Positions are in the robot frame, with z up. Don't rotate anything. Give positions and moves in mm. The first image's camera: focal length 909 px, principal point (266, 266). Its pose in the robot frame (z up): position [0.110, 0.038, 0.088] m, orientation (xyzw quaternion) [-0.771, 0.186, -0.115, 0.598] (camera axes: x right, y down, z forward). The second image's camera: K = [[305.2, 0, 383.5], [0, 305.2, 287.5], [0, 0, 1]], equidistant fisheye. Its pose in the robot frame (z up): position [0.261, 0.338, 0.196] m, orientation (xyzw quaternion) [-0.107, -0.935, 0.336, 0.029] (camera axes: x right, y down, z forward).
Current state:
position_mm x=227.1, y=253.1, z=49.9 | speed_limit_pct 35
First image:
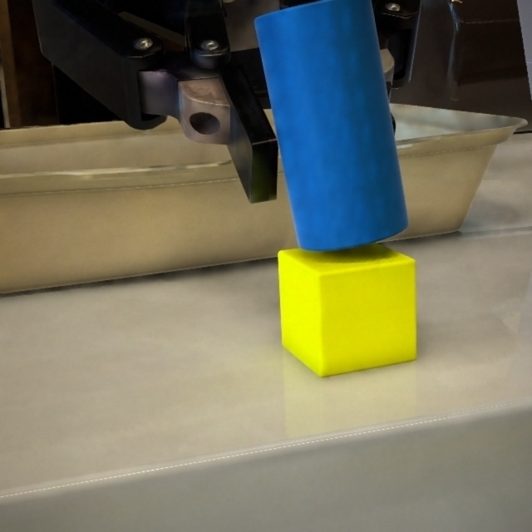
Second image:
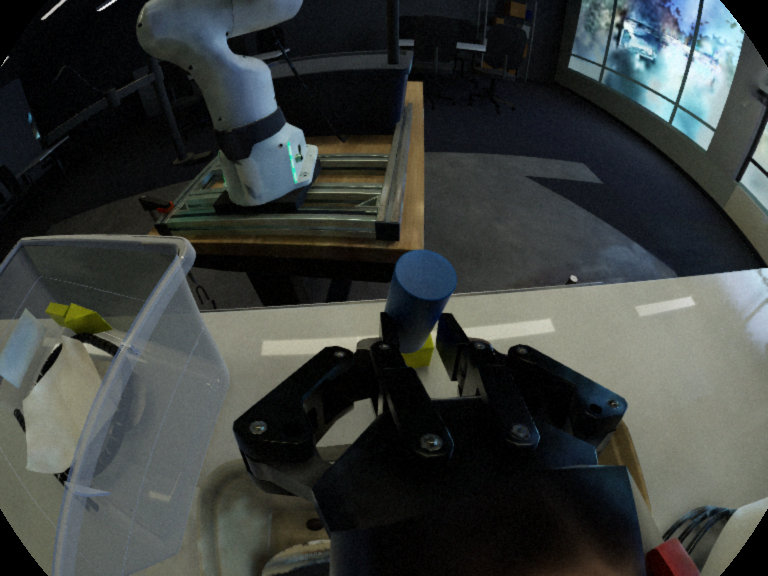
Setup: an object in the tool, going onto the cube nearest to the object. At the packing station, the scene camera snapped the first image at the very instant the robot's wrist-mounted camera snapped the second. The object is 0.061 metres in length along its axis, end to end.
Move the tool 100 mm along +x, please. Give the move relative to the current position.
x=100.0, y=0.0, z=0.0
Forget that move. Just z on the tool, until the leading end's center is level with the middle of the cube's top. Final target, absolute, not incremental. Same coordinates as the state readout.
x=227.1, y=253.1, z=45.9
